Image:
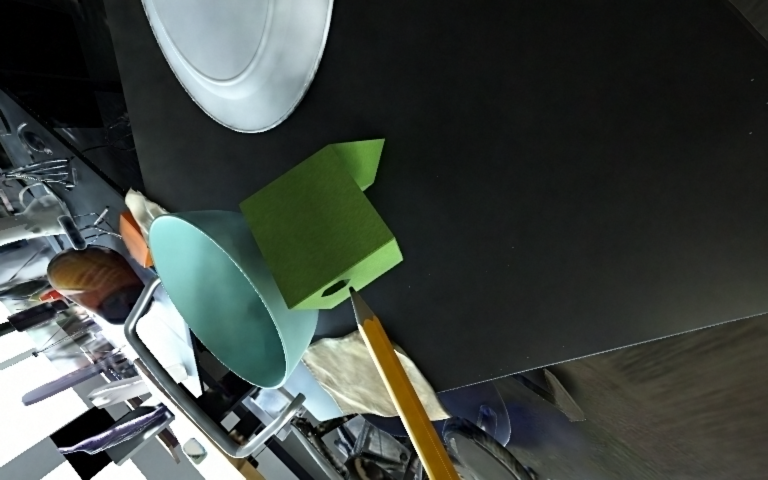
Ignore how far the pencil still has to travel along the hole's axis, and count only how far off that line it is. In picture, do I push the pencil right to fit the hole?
No
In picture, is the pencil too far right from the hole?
Yes
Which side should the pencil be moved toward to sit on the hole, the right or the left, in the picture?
left
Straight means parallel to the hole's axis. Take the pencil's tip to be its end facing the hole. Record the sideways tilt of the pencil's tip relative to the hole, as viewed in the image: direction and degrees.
Right, 4°
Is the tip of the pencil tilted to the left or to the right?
The tip is tilted to the right.
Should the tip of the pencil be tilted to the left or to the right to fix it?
The tip should be tilted to the left.
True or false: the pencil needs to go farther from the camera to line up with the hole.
True
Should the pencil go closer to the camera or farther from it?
Farther
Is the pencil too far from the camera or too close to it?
Too close to the camera, by 6.7 mm.
